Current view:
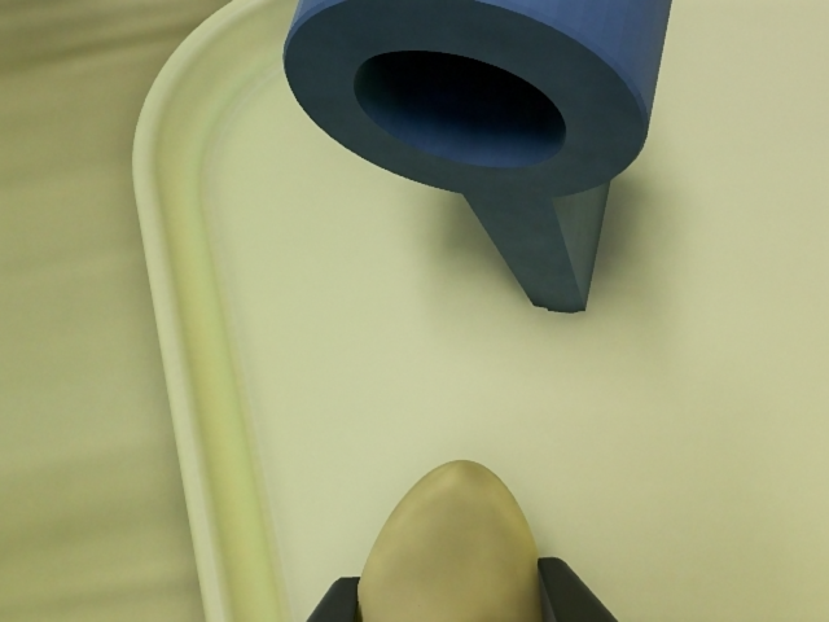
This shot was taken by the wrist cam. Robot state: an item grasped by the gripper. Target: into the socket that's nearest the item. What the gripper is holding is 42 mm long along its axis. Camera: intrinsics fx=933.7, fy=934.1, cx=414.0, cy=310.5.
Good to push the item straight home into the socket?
Not yet. Swing the item's back end 8° left and 5° to the far side, pivoting on its leading end. Shift the item 10.1 mm left and 20.9 mm to the near side. Then slide it straight in.
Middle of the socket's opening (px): [460, 113]
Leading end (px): [465, 461]
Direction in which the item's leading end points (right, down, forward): [0.10, -0.91, 0.40]
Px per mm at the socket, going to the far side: 4.6
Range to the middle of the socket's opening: 10.7 cm
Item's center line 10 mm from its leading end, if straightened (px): [447, 543]
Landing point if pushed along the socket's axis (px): [522, 210]
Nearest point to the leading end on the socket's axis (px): [385, 405]
